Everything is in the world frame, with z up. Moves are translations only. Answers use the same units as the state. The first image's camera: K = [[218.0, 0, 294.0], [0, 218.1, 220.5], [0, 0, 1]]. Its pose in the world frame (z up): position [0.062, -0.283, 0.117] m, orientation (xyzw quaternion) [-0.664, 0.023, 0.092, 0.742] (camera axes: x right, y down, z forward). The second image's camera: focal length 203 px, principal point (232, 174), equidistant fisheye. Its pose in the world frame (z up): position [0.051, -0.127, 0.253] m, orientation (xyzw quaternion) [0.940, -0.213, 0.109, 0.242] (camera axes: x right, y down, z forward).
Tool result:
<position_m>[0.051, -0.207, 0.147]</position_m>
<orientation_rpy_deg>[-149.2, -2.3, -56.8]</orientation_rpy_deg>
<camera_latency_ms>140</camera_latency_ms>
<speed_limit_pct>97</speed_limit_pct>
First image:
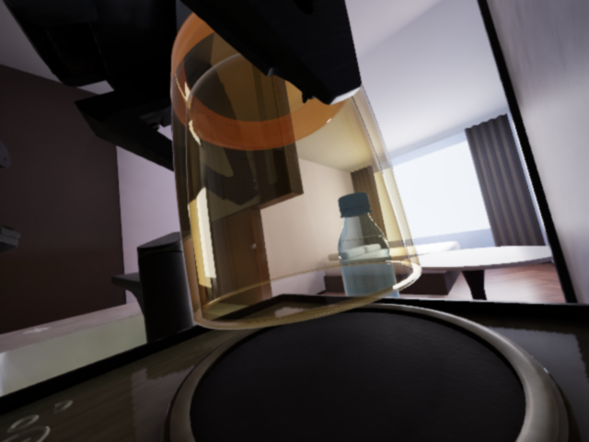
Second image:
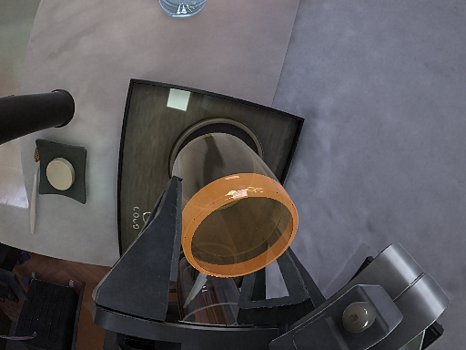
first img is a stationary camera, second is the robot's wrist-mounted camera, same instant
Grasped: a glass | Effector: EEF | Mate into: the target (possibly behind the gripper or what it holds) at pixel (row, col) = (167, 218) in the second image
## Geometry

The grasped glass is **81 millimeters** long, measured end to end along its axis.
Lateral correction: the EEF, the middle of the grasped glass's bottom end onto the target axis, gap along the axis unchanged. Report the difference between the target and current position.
[0.006, -0.005, 0.000]

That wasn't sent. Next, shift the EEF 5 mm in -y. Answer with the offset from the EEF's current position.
[0.000, -0.005, 0.000]
